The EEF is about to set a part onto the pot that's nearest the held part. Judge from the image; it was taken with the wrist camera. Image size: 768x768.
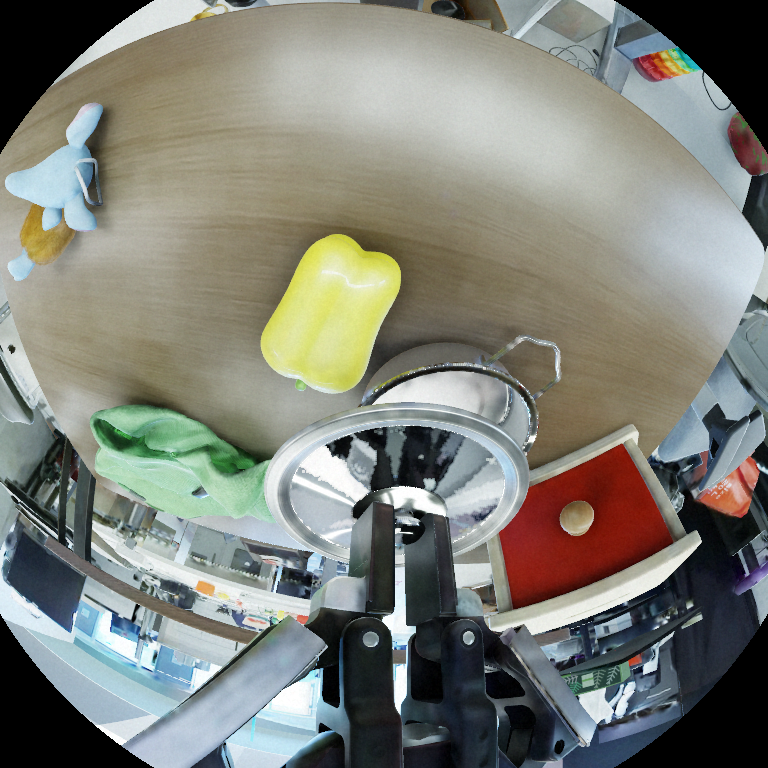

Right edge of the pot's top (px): [538, 434]
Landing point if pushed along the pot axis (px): [398, 424]
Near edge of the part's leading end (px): [380, 419]

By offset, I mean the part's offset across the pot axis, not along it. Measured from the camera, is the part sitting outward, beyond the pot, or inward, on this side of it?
Inward

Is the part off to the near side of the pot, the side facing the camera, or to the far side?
near
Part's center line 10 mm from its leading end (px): [399, 529]
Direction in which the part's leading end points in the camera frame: [-0.02, -0.53, 0.85]
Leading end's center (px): [398, 506]
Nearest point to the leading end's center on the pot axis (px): [456, 523]
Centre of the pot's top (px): [445, 446]
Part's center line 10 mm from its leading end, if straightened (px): [398, 530]

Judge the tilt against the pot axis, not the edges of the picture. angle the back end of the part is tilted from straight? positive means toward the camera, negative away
+5°

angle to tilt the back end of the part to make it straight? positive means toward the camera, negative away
-5°
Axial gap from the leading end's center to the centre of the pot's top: 44.1 mm
